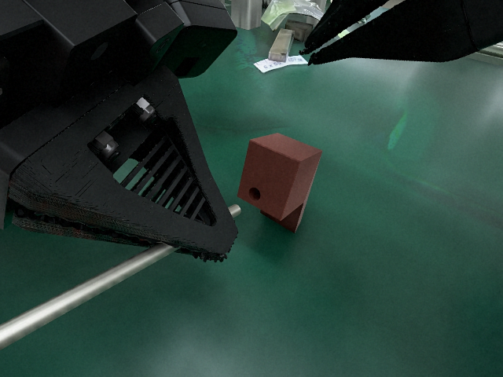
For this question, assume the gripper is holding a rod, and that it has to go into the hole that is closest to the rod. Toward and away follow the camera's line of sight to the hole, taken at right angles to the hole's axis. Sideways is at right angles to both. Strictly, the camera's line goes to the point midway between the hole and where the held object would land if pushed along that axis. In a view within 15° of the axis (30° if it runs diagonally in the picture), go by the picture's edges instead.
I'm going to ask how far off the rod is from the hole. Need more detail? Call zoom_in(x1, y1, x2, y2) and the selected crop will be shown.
zoom_in(210, 160, 310, 260)
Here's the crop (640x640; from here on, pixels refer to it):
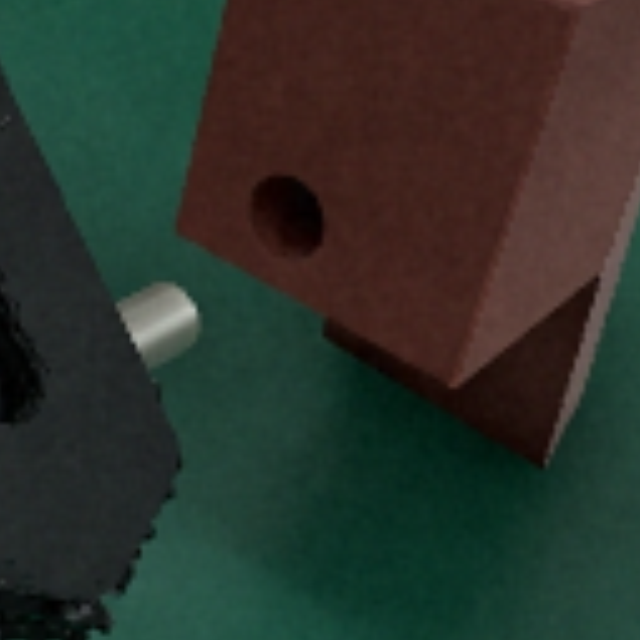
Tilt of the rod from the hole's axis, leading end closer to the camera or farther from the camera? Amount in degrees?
Can't tell exactly from this view: probably between 20° closer and 12° farther. A closer look or another angle would help.
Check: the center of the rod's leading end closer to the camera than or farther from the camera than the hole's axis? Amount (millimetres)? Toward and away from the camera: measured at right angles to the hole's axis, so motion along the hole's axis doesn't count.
Closer, 7.8 mm
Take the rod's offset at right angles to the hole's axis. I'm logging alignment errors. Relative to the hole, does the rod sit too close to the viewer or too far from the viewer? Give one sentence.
It sits too close to the viewer.
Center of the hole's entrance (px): (286, 217)
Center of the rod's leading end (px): (176, 313)
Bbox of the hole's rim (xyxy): [248, 174, 324, 260]
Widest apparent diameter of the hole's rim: 90 px
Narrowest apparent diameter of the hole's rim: 71 px
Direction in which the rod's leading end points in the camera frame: [0.61, -0.30, 0.73]
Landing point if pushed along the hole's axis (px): (356, 210)
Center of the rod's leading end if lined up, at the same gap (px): (100, 318)
